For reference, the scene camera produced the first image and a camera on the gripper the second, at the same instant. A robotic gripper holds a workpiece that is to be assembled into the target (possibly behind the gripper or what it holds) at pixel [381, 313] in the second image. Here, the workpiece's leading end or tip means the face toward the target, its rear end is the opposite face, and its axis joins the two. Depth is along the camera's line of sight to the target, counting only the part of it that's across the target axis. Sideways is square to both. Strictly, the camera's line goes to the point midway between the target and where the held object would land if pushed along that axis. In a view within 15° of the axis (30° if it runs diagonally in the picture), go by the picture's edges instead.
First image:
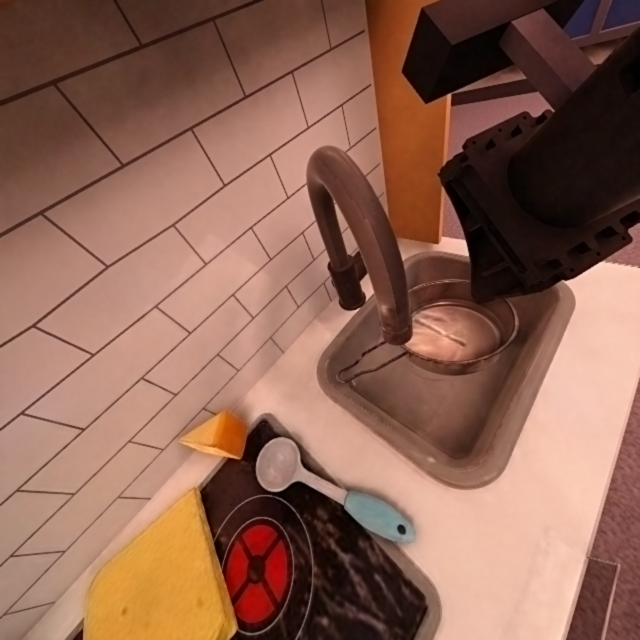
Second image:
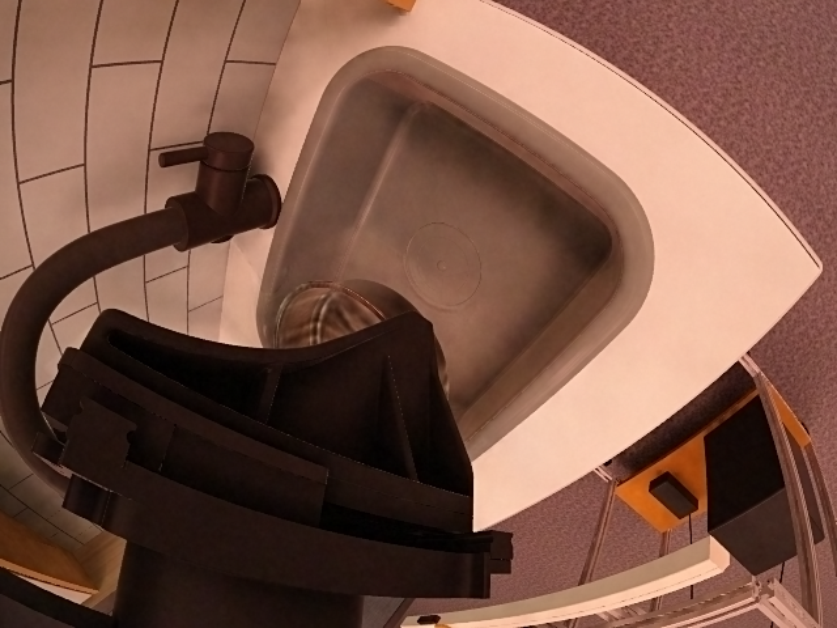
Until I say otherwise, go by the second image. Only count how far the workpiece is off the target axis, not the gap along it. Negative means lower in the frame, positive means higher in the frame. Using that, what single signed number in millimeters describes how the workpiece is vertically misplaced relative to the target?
-19.2 mm
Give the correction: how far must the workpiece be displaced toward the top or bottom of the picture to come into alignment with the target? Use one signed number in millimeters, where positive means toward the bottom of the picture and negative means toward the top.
-19.2 mm
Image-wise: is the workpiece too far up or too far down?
Too far down
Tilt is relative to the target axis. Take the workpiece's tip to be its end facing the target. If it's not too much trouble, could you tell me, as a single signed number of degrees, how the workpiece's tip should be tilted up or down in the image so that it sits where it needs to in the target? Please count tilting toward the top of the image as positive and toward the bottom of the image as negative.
+5°
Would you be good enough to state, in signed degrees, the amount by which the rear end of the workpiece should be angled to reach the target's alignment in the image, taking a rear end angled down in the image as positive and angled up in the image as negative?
+5°
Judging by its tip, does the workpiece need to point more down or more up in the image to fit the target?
up
